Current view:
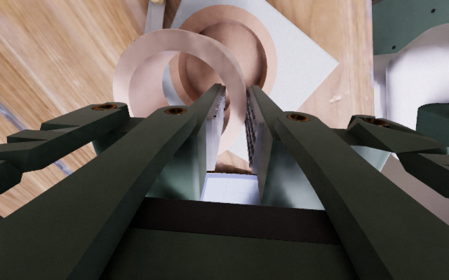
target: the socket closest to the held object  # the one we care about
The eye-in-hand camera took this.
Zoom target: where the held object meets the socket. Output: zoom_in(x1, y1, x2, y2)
zoom_in(120, 0, 310, 190)
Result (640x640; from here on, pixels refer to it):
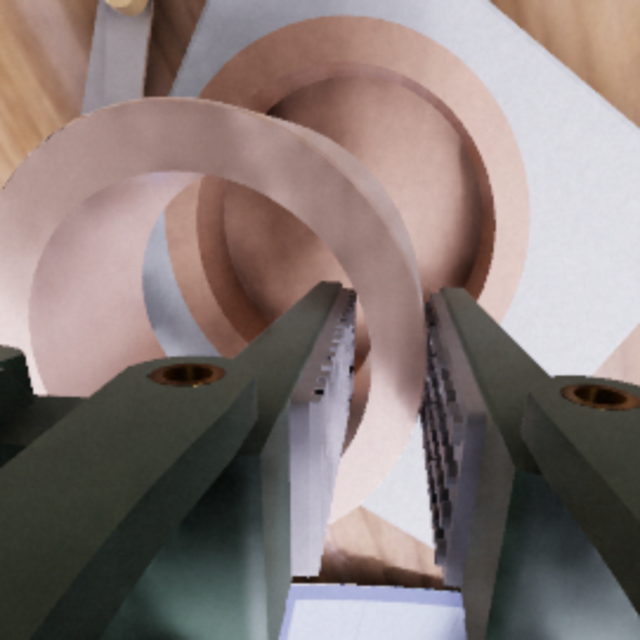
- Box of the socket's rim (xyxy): [197, 61, 494, 384]
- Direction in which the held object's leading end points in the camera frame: [0.08, -0.48, 0.88]
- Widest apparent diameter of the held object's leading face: 337 px
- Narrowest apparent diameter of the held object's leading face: 305 px
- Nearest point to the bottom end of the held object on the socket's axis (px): (335,255)
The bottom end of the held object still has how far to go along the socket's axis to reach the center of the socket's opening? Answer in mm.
Unclear when looking along the axis: probably 8 to 26 mm. A look from the side would help.
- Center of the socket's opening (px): (343,242)
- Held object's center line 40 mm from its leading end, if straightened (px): (216,348)
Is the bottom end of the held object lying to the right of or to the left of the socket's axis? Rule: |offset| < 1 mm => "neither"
Left
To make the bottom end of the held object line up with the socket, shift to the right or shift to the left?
Right
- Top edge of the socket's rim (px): (342,61)
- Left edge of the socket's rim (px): (197,241)
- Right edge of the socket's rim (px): (494,244)
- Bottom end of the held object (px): (260,301)
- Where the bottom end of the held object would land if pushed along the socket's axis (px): (278,283)
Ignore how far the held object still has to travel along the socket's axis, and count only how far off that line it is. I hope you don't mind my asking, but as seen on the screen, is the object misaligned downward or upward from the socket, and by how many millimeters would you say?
Downward, 11 mm
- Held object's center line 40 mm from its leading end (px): (216,348)
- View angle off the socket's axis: 8.7°
